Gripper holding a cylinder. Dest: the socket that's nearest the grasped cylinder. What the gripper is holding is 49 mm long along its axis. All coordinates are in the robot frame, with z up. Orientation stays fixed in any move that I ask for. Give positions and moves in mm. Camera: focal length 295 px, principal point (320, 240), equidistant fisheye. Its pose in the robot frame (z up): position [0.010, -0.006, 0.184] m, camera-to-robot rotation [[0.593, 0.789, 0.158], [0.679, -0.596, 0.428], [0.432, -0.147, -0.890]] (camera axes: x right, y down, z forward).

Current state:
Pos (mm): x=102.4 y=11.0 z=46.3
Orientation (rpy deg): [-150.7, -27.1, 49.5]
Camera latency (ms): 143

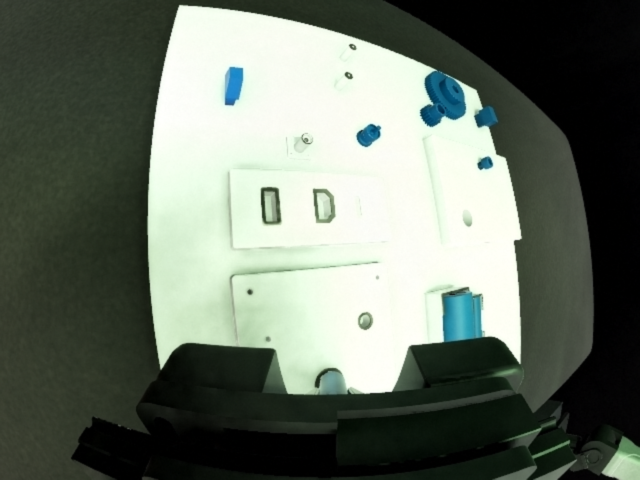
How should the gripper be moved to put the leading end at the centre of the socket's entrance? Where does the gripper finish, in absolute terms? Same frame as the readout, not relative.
x=105.9 y=10.6 z=38.7
